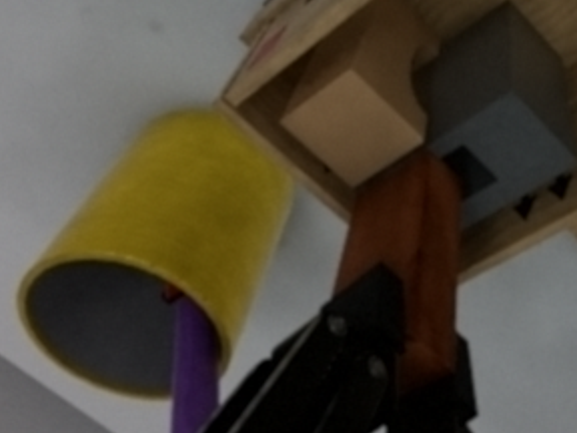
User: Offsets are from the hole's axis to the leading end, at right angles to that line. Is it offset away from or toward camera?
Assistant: Away
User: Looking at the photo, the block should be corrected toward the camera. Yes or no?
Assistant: Yes
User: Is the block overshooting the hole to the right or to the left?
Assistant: left
